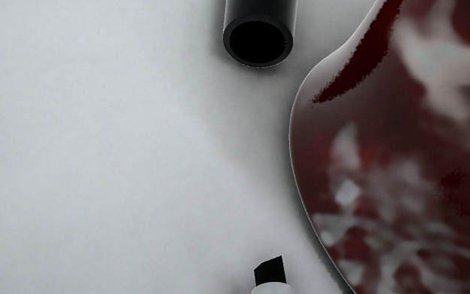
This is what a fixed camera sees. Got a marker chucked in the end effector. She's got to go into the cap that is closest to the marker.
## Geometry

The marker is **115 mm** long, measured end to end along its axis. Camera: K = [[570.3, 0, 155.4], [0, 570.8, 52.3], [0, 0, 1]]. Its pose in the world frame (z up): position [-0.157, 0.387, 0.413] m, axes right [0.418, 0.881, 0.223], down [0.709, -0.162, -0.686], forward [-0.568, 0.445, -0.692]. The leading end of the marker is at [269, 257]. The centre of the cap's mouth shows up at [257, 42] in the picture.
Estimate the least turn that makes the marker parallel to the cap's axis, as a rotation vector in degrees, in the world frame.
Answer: [1, 2, -12]
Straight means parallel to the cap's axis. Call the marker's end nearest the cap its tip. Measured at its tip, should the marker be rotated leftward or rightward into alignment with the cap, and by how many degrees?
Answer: Rightward, 12°
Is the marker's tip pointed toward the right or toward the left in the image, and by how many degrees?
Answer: Toward the left, 12°
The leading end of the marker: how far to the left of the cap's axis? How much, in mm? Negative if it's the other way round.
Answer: -6
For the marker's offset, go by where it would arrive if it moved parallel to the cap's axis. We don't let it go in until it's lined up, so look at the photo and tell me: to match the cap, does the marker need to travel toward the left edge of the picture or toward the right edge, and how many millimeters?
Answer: Toward the left edge, 6 mm
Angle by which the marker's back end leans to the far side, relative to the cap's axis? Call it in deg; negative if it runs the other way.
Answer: 1
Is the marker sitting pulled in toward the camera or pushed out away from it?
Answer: Pulled in toward the camera, 1 mm.
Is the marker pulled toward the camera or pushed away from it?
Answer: pulled
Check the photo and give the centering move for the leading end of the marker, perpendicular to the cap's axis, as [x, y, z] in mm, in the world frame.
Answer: [-3.2, -4.2, -3.1]
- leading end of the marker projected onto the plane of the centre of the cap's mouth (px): [283, 39]
